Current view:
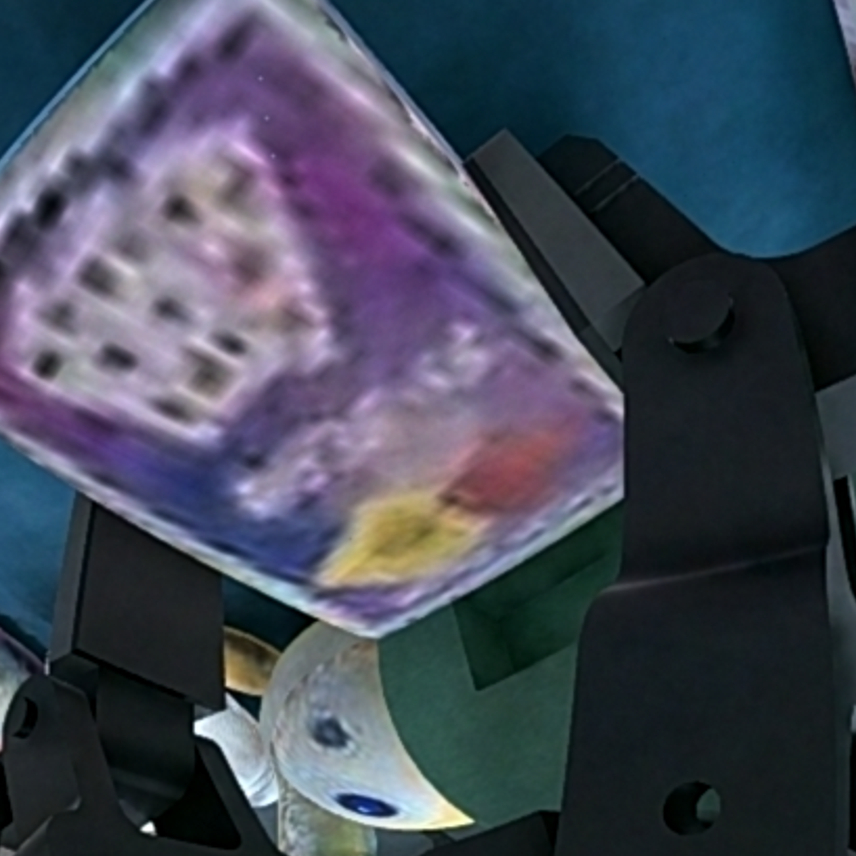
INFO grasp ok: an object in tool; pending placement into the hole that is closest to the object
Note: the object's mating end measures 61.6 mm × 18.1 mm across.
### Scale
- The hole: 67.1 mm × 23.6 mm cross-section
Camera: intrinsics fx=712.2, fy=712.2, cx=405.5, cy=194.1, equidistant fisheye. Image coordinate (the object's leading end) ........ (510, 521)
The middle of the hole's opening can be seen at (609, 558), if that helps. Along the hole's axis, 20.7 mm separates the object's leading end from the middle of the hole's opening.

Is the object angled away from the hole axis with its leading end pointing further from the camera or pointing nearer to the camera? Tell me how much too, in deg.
further, 1.6°

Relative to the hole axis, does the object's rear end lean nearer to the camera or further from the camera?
nearer

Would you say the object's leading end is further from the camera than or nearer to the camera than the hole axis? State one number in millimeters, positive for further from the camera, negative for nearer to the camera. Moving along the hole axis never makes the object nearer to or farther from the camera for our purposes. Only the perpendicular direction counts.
+7

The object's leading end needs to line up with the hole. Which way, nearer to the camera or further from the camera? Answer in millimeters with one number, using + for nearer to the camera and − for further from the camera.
+7
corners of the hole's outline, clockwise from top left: (449, 594), (731, 409), (796, 497), (475, 693)
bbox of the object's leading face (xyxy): [363, 382, 688, 644]
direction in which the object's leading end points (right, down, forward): [0.60, 0.66, 0.46]
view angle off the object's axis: 38.6°
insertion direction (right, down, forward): [0.61, 0.66, 0.44]
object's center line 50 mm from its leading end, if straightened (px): (302, 364)
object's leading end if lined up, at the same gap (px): (555, 518)
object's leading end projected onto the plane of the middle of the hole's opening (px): (567, 560)
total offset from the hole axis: 9 mm
